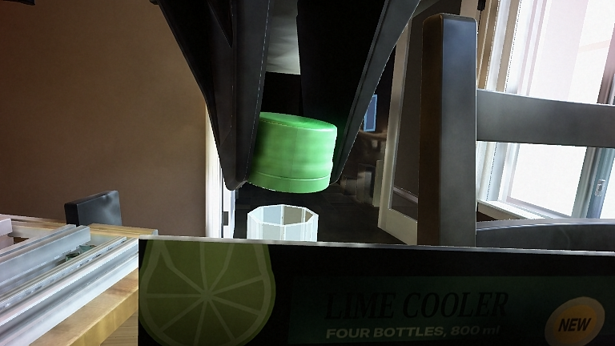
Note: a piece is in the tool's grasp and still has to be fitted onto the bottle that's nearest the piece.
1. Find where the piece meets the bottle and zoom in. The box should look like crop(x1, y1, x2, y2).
crop(190, 100, 370, 280)
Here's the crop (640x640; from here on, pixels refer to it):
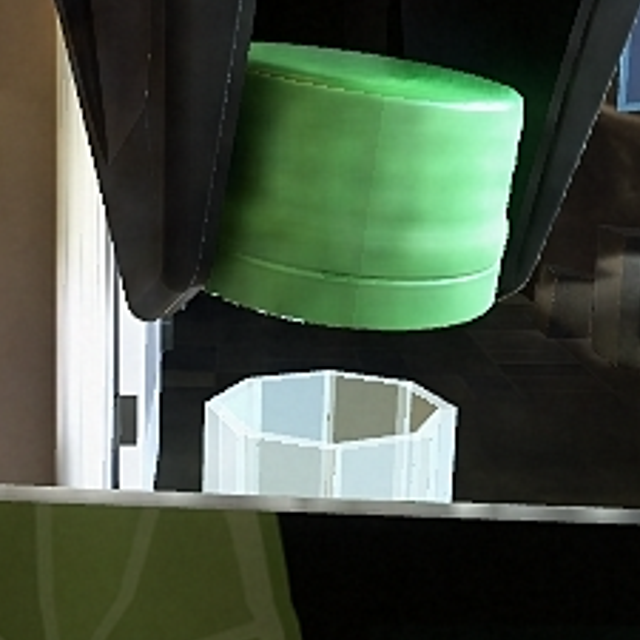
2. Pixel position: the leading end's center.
(336, 273)
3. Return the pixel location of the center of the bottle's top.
(332, 405)
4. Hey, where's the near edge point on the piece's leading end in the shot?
(332, 327)
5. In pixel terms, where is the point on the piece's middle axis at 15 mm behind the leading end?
(362, 87)
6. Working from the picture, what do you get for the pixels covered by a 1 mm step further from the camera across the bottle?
3.8
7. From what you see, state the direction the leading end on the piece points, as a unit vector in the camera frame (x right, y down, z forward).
[-0.15, 0.95, 0.27]
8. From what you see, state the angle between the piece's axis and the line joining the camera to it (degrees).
73 degrees
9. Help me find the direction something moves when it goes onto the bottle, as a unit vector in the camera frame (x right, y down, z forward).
[-0.05, 0.98, 0.17]
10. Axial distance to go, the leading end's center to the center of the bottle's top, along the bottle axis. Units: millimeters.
11.2 mm
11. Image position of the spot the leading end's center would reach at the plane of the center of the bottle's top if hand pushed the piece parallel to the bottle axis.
(331, 406)
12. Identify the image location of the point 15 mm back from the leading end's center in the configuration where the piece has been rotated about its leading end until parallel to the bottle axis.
(344, 84)
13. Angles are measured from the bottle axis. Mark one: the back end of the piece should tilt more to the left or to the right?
left
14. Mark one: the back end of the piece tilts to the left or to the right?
right
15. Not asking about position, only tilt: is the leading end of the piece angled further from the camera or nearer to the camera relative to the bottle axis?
Further
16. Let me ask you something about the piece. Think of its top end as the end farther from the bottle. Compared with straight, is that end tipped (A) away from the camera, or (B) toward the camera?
B
